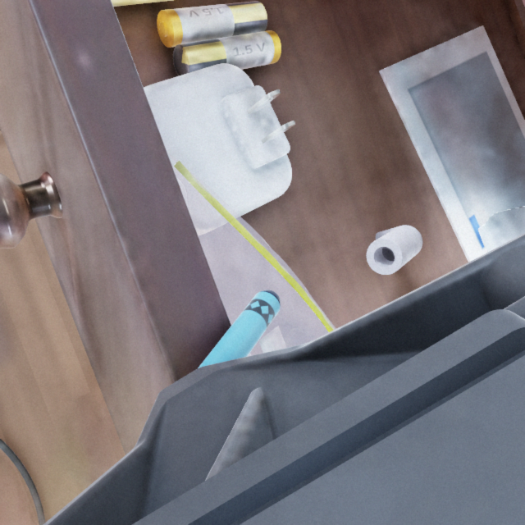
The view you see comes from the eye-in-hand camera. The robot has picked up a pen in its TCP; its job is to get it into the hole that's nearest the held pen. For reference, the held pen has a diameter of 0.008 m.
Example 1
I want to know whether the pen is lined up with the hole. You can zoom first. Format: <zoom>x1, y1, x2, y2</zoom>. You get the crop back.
<zoom>190, 170, 450, 430</zoom>
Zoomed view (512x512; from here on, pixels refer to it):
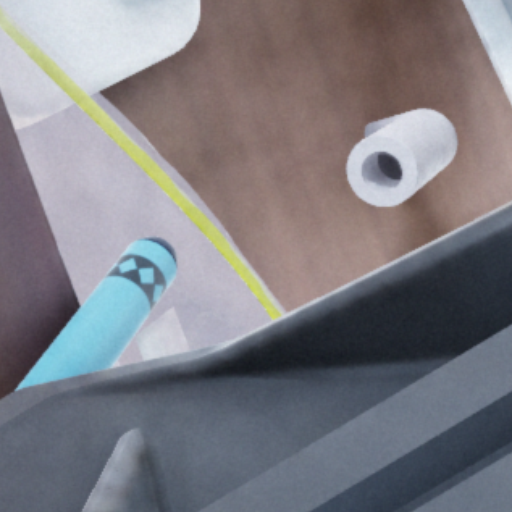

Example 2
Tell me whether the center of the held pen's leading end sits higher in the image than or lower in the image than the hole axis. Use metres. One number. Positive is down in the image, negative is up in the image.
-0.0071

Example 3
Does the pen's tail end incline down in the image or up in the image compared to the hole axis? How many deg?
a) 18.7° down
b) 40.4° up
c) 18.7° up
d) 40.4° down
a

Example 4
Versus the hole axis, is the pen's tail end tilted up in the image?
no

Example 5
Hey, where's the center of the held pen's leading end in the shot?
[160, 250]

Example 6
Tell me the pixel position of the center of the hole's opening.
[381, 171]

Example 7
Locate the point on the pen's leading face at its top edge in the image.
[156, 231]

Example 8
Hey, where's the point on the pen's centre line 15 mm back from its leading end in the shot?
[112, 315]

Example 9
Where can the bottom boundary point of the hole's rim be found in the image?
[380, 191]

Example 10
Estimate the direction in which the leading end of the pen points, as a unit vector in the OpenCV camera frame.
[0.44, -0.53, 0.73]

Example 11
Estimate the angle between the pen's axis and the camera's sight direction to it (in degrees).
45.5

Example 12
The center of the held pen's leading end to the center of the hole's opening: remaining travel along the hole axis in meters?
0.0886 m

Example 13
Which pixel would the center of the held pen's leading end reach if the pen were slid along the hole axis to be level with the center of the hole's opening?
[356, 136]

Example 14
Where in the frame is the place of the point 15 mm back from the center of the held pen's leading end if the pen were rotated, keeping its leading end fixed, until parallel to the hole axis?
[105, 282]

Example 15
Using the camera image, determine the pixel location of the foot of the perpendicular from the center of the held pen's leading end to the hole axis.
[195, 304]
